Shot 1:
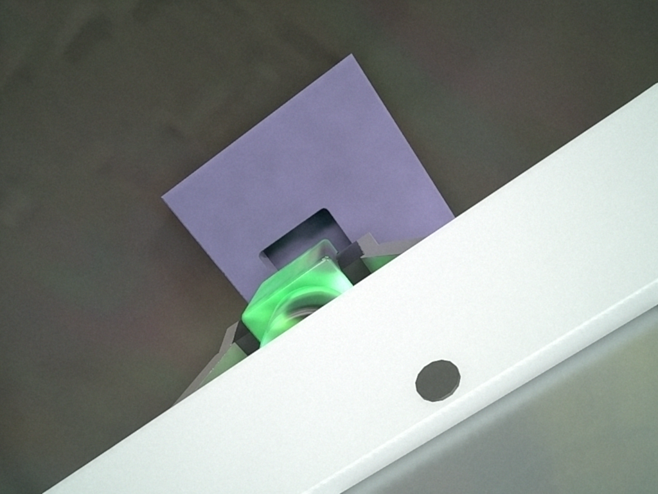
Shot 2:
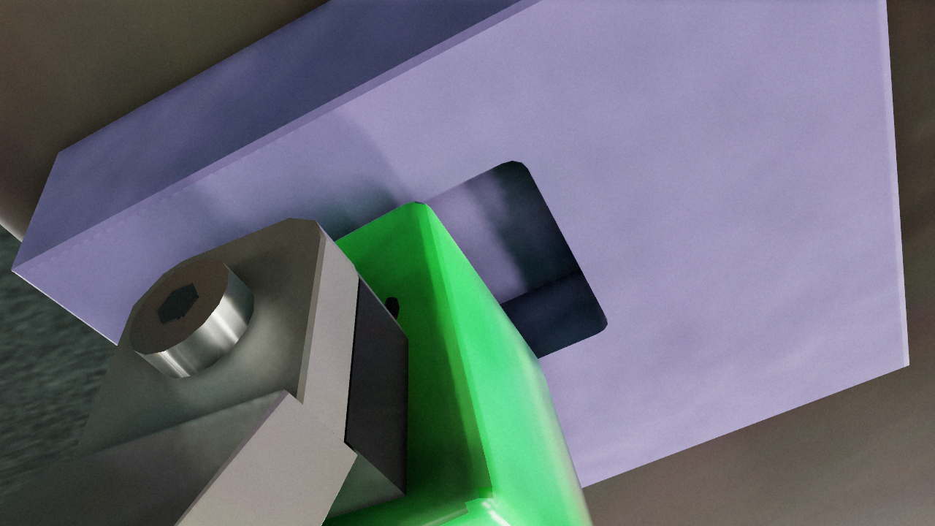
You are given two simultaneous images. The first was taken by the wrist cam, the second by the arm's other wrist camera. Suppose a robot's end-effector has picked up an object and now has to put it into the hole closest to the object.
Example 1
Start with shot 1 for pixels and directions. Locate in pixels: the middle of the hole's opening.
(315, 263)

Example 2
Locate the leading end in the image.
(317, 293)

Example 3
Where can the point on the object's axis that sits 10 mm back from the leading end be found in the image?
(317, 301)

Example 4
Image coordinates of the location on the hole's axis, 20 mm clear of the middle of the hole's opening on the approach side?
(317, 277)

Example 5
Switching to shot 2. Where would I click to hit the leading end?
(367, 346)

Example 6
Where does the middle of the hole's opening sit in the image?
(449, 306)

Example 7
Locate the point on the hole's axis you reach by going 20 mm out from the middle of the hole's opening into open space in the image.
(474, 444)

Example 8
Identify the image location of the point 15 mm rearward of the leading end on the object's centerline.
(380, 454)

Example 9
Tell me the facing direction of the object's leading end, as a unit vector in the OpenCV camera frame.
[-0.18, -0.65, 0.74]

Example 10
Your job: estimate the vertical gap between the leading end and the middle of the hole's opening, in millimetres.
6

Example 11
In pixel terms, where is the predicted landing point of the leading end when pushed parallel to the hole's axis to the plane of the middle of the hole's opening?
(365, 309)

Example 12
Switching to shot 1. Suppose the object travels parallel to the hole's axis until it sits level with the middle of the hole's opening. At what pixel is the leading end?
(317, 288)

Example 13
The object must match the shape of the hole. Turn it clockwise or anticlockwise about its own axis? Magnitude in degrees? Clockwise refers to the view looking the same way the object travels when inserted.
1° clockwise

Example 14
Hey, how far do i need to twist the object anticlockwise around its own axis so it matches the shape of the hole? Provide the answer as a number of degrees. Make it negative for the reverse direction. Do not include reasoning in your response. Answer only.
-1

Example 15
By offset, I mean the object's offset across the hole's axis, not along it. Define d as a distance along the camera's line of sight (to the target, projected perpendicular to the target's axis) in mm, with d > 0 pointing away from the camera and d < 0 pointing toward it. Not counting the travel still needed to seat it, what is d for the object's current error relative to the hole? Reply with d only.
10

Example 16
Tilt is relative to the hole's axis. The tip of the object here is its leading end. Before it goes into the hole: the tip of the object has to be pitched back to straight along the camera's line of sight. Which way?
Toward the lens

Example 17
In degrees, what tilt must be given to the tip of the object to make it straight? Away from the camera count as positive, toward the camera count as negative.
-2°

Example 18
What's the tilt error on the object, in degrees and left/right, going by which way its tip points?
3° right

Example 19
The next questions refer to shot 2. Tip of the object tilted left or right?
Left

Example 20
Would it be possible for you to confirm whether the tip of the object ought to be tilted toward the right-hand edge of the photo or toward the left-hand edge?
It ought to be tilted toward the right-hand edge.
